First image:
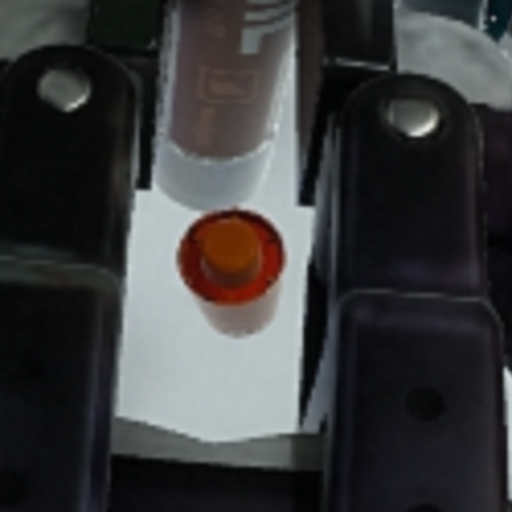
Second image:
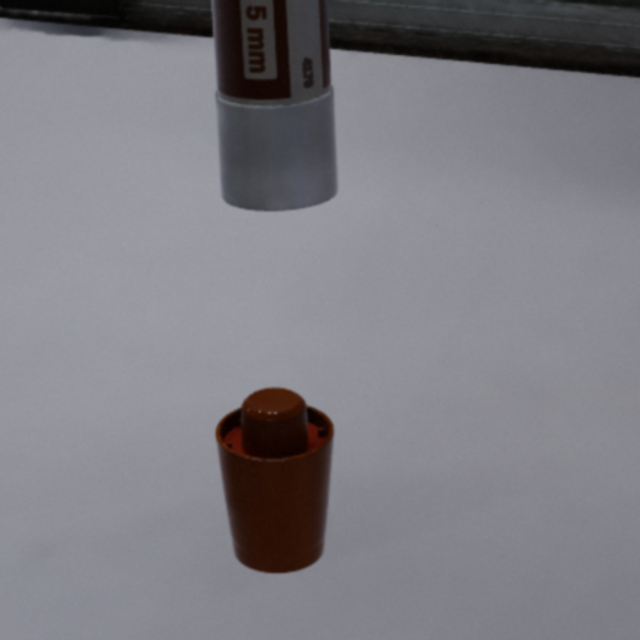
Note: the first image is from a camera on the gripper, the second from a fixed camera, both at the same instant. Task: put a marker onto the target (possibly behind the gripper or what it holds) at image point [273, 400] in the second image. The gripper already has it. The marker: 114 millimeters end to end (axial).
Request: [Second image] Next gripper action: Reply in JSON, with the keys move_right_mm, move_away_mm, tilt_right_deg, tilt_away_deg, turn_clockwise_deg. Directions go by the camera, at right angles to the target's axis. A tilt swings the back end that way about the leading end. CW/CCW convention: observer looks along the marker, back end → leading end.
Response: {"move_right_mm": -2.1, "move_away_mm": -0.2, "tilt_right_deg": 1, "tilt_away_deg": -9, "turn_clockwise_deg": 0}
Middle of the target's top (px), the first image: (228, 243)
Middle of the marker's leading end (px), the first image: (208, 157)
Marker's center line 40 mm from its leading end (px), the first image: (230, 14)
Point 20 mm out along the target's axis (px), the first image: (219, 192)
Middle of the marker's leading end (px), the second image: (279, 194)
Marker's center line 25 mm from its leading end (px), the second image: (271, 35)
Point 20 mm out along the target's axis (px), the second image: (269, 288)
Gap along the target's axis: 36.1 mm
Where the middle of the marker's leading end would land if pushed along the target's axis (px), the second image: (286, 399)
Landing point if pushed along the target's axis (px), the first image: (226, 254)
